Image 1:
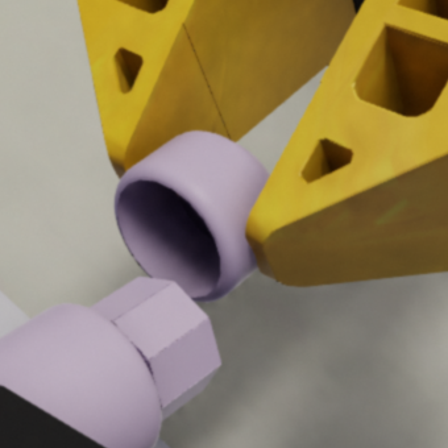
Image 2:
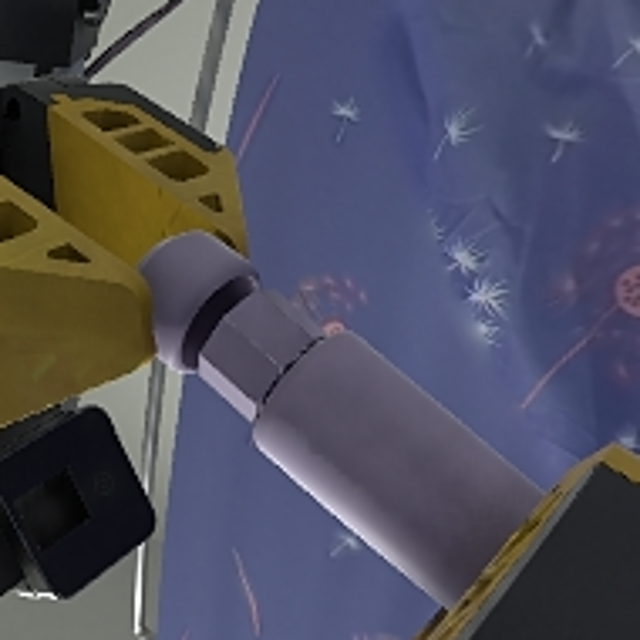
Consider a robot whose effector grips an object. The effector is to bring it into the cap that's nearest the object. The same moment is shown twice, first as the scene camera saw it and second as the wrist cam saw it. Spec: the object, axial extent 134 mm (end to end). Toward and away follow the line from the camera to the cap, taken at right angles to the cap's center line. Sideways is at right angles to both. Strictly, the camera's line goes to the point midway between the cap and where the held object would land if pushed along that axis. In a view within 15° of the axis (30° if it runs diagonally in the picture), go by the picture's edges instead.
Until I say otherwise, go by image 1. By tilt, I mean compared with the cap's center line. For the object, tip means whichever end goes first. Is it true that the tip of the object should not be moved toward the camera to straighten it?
No

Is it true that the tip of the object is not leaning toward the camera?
Yes

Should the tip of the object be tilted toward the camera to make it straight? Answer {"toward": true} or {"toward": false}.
{"toward": true}

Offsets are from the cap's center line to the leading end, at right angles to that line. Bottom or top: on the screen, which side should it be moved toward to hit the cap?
top

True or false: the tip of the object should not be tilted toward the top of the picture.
False

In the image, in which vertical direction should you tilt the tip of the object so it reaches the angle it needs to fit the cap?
Up
